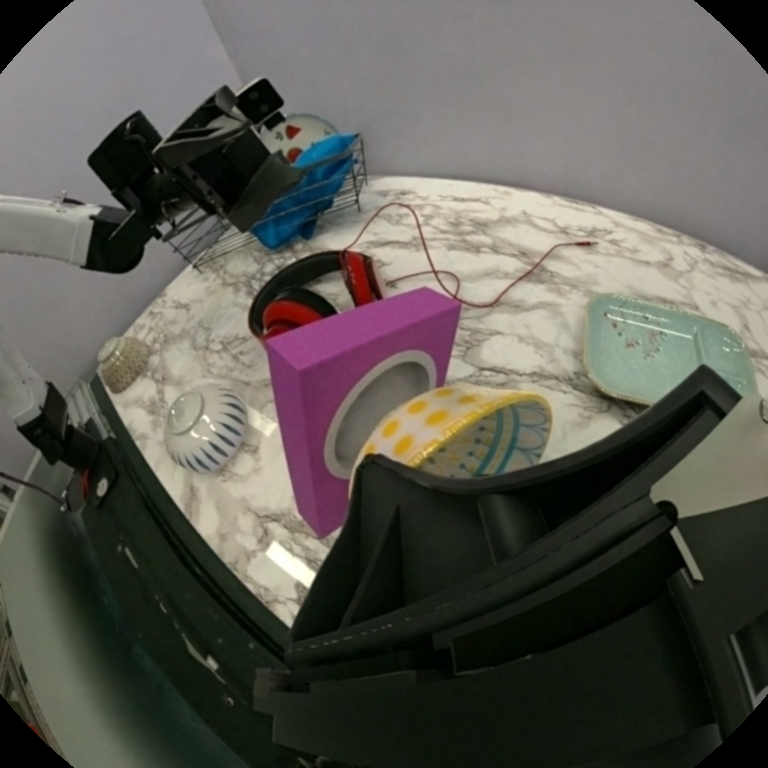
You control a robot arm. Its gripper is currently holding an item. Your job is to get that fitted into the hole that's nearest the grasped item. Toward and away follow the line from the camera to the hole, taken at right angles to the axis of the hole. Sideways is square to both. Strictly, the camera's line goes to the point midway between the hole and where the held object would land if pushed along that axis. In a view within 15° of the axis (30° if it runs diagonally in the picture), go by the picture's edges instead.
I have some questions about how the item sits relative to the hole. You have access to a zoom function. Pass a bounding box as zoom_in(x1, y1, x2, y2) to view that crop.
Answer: zoom_in(290, 320, 490, 520)
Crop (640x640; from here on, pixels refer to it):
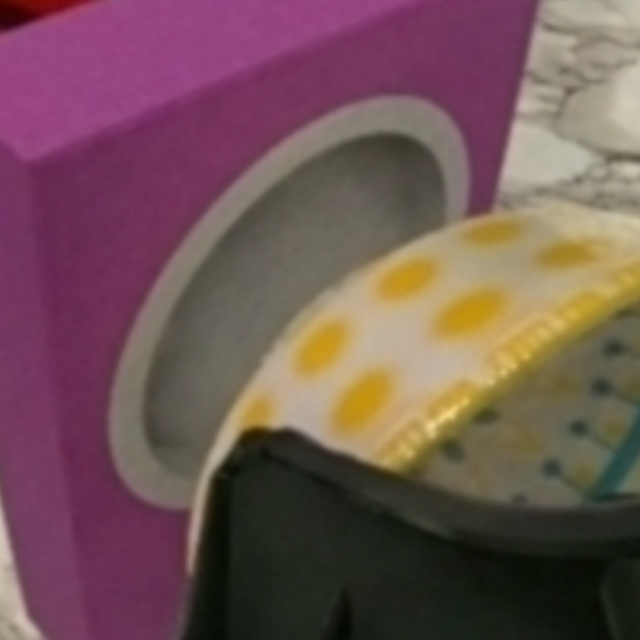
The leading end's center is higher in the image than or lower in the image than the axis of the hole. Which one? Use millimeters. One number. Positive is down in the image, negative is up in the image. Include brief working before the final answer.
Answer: Leading end at (373, 372), hole at (308, 317)
Gap along the axis ≈ 17.4 mm
Pushed straight in, it lands at (305, 318)
Its miss has a component of 2.3 px down in the image
Scale that way ≈ 5.4 px/mm
Offset = 2.3 / 5.4 = 0.4 mm
Answer: +0.4
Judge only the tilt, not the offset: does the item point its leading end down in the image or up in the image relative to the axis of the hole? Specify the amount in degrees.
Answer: Up, 8 degrees
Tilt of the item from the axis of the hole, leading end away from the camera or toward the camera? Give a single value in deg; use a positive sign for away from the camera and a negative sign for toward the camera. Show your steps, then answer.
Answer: If it were straight, the item would be seen about 66° from end-on
It's seen about 55° from end-on
Its back end leans 66 - 55 = 11° toward the camera, so its leading end points away from the camera
Answer: +11
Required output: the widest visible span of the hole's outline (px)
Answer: 416 px
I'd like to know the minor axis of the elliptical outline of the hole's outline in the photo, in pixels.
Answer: 203 px
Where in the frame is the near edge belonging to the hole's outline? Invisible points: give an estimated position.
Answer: (215, 242)
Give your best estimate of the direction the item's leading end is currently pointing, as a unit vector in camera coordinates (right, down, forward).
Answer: [-0.51, -0.52, 0.69]
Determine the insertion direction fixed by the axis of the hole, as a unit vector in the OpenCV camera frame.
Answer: [-0.68, -0.50, 0.54]
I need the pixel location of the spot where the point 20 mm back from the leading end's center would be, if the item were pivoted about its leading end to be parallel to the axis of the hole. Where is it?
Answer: (456, 438)
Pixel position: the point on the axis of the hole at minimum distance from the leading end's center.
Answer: (375, 371)
